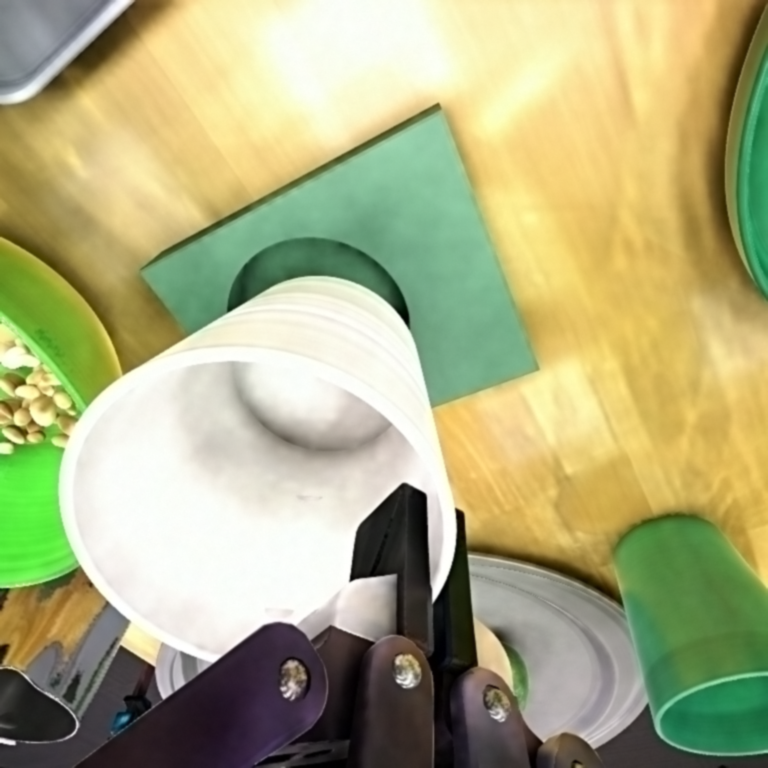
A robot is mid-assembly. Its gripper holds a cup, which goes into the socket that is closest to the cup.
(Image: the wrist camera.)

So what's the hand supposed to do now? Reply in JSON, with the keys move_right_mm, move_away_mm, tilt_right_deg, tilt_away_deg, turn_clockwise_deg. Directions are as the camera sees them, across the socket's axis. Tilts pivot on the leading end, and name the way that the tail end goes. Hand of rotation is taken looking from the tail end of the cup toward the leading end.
{"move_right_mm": -6.0, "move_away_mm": -2.0, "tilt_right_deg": 3, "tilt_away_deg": 11, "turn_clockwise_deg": 0}
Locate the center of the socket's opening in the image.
[318, 328]
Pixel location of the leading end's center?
[324, 370]
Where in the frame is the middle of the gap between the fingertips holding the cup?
[404, 520]
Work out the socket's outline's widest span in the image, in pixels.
186
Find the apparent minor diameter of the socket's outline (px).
160
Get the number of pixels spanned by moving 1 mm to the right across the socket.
2.7
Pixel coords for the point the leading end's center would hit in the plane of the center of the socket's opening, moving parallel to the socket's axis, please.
[333, 337]
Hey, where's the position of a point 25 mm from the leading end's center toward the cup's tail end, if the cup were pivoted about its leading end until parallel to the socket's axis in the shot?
[311, 416]
